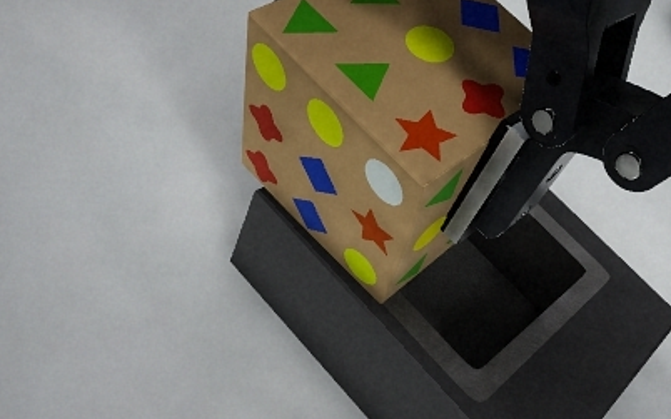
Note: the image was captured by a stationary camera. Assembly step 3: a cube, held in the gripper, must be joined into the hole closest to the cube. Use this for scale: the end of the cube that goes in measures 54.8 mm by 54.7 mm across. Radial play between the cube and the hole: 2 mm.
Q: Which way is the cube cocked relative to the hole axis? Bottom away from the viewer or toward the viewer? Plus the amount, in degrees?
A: Away, 12 degrees
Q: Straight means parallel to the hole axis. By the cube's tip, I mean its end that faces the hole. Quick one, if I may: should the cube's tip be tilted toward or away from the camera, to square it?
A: Toward
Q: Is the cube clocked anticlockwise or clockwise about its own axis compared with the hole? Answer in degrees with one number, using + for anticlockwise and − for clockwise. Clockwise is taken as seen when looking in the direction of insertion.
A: 2
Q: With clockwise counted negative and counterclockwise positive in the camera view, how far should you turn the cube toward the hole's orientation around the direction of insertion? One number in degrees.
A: -2°
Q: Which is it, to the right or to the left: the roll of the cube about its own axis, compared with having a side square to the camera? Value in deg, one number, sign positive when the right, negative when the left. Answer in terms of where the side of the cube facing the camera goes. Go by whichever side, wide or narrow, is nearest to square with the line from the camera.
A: -32
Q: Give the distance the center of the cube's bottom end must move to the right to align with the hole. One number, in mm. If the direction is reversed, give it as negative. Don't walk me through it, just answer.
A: 29.2
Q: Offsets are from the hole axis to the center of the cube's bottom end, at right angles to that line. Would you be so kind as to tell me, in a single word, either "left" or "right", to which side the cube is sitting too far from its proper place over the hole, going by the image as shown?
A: left
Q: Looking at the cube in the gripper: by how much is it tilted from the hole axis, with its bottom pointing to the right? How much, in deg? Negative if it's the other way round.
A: 4
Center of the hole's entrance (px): (466, 243)
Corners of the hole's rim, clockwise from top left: (323, 210), (459, 144), (588, 271), (476, 373)
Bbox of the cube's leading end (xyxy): [238, 80, 511, 307]
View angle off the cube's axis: 35 degrees
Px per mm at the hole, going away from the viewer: 2.4
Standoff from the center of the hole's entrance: 5.4 mm
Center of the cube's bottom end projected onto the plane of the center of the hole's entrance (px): (376, 194)
